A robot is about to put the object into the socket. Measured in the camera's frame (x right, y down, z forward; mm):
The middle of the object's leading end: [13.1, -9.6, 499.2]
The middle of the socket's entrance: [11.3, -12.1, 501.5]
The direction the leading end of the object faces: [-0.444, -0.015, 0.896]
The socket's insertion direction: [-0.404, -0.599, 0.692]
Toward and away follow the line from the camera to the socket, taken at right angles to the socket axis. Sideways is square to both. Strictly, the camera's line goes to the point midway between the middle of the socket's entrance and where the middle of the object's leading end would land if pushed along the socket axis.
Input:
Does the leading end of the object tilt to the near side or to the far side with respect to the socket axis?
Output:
Far side
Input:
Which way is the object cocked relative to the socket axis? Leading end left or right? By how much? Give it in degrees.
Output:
Left, 22°
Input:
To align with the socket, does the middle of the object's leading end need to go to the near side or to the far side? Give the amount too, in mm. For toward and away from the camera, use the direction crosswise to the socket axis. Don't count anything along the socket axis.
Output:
Near side, 0.5 mm
